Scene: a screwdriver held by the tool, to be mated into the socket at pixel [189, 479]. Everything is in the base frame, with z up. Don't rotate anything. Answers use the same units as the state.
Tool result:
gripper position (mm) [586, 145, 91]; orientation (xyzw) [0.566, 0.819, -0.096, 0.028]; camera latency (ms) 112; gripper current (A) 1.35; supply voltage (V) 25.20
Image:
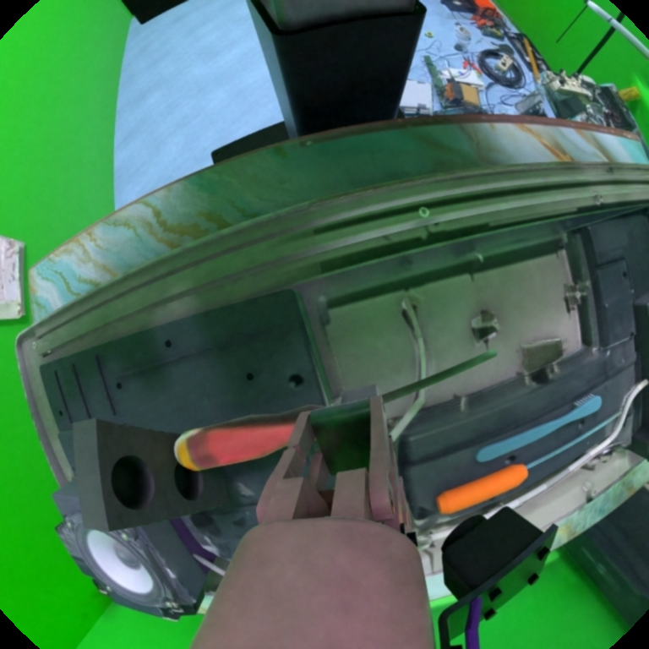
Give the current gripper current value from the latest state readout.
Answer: 1.35 A
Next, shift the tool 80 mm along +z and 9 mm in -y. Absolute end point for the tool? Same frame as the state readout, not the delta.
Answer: [586, 136, 171]
